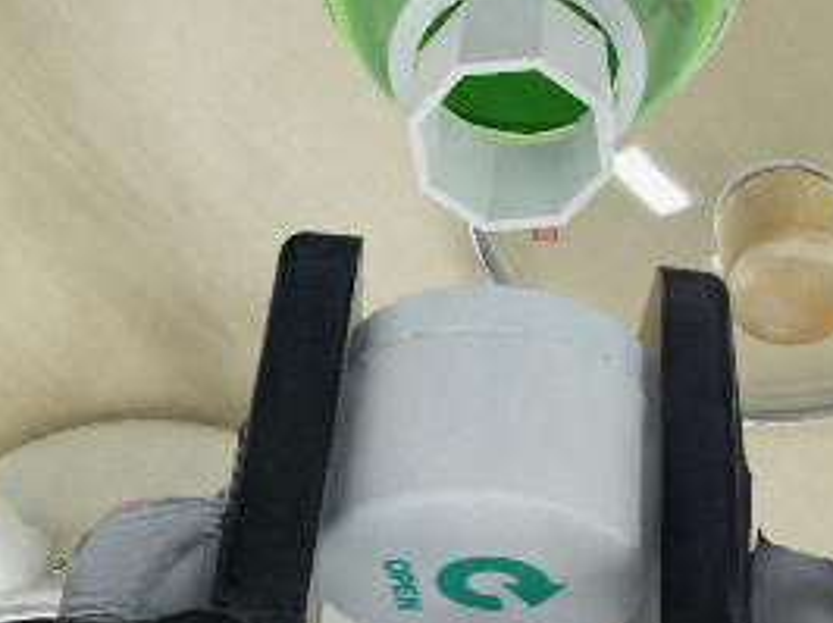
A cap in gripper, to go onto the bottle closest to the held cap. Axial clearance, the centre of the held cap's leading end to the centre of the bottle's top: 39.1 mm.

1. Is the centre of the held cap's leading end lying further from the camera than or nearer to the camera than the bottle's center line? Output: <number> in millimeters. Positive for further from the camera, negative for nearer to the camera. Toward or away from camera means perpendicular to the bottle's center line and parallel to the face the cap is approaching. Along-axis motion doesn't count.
+0.7
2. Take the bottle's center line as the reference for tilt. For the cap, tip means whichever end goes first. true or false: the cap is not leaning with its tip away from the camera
true
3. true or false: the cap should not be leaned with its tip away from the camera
false
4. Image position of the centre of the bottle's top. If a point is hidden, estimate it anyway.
(511, 148)
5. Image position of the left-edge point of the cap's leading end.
(337, 364)
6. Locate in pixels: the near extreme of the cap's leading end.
(505, 282)
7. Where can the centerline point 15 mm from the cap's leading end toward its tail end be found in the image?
(484, 523)
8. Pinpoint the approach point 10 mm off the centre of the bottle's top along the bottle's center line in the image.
(507, 196)
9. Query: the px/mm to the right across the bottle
8.7
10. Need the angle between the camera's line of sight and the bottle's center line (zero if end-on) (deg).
32
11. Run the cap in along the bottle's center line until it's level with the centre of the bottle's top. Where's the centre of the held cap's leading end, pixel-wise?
(515, 154)
